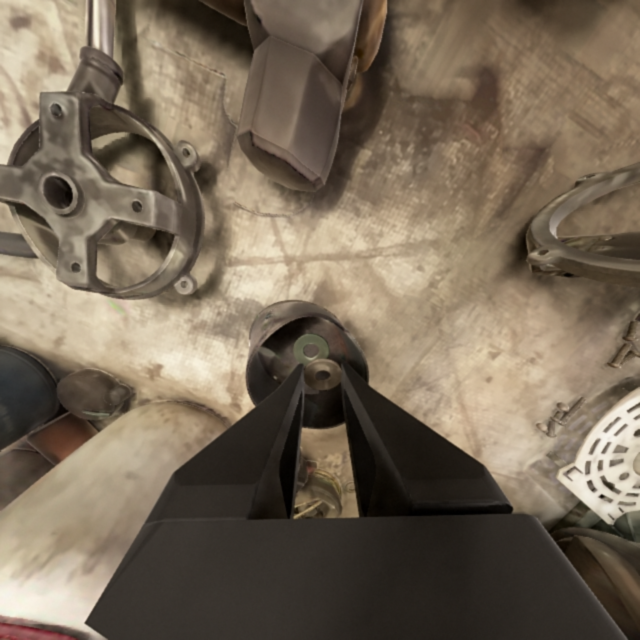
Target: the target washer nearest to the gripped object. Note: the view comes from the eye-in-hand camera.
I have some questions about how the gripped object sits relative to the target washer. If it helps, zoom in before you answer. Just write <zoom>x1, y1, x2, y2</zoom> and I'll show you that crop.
<zoom>270, 300, 380, 410</zoom>
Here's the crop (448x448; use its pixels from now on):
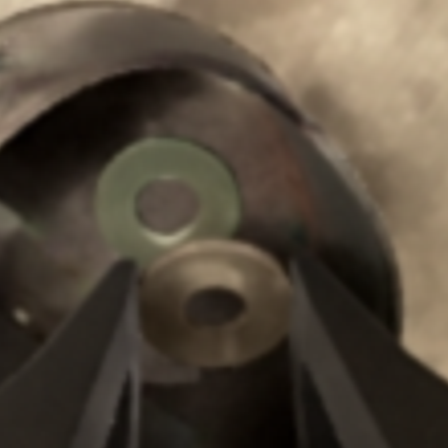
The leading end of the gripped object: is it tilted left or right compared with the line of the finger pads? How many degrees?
Can't tell exactly from this view: probably between 46° left and 23° right. A closer look or another angle would help.
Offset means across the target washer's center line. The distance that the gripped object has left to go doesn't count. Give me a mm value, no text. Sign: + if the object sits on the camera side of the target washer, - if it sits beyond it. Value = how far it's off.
-1.8
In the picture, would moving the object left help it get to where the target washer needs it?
Yes
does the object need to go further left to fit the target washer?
yes
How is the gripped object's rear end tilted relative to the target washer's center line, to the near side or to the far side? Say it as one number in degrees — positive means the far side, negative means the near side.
+12
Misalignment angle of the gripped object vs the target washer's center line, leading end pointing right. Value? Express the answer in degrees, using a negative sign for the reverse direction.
-1
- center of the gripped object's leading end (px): (214, 301)
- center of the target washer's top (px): (168, 207)
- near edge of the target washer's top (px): (169, 138)
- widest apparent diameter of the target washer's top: 148 px
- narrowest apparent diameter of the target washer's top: 134 px
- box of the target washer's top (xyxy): [94, 138, 242, 273]
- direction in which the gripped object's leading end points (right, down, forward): [-0.02, -0.49, 0.87]
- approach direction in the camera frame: [0.00, -0.29, 0.96]
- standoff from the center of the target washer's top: 26.4 mm
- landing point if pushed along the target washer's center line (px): (211, 218)
